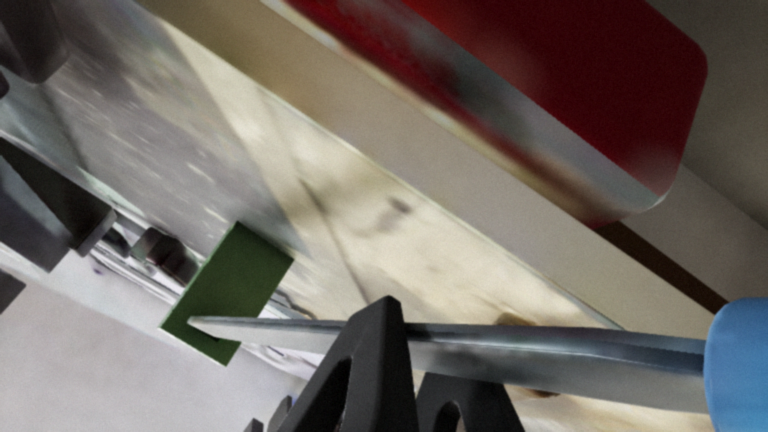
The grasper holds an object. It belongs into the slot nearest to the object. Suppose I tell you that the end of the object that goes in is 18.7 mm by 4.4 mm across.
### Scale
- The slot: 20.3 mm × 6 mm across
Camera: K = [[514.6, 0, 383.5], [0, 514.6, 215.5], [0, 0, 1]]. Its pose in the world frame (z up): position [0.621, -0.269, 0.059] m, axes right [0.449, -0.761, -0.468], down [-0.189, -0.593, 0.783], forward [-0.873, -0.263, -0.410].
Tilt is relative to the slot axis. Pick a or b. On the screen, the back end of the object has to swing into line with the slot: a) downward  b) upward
b
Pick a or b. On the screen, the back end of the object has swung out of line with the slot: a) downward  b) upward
a
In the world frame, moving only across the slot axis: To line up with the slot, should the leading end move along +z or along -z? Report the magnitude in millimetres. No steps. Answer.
-z, 0.5 mm
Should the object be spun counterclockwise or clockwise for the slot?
Clockwise
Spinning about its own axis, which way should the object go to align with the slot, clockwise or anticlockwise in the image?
It should go clockwise.
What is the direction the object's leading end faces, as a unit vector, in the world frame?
[-0.99, 0.10, 0.03]
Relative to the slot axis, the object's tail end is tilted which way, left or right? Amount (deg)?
Right, 6°
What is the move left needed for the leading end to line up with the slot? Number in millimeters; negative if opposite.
-4.1
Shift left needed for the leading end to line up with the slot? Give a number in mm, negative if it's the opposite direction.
-4.1
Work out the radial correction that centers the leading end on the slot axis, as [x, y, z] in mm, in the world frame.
[0.0, -4.6, -0.5]
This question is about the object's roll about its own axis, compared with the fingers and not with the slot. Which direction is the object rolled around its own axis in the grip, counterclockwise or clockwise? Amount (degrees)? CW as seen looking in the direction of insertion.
0°
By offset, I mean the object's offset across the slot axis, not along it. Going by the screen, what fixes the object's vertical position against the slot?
Bring it lower
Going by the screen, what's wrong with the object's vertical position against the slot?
It's high
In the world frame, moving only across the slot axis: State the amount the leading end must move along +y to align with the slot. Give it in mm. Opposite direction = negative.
-4.6
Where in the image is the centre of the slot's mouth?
(209, 330)
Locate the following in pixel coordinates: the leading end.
(203, 326)
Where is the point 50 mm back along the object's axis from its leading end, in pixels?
(229, 329)
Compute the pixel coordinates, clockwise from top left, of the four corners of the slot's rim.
(196, 316), (228, 335), (221, 344), (190, 325)
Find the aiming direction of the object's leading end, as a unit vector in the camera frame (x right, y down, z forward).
[-0.53, 0.15, 0.83]
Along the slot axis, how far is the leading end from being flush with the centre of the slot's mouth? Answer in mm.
Hard to tell from nearly end-on: about 1 to 33 mm. A side view would help.
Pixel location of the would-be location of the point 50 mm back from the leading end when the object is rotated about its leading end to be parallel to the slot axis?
(219, 326)
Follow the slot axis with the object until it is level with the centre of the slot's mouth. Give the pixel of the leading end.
(201, 326)
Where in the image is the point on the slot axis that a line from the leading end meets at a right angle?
(211, 330)
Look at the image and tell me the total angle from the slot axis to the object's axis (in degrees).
6°
